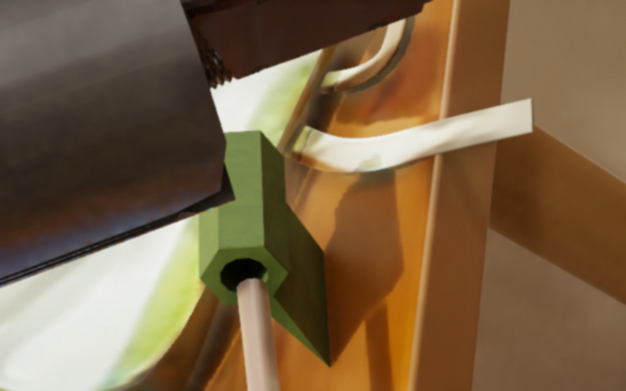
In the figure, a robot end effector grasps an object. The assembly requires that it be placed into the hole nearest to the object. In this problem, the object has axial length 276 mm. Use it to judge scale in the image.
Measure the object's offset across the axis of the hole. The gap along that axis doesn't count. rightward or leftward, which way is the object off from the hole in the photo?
rightward
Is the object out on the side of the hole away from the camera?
Yes
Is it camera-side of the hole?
No.
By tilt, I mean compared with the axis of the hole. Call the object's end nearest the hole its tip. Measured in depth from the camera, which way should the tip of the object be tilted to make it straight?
Away from the camera
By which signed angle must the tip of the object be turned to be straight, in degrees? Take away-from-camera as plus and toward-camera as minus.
+3°
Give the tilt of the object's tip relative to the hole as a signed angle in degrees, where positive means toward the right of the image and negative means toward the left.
-3°
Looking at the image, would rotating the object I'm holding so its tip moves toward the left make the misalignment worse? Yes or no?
Yes
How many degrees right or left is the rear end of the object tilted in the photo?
3° right.
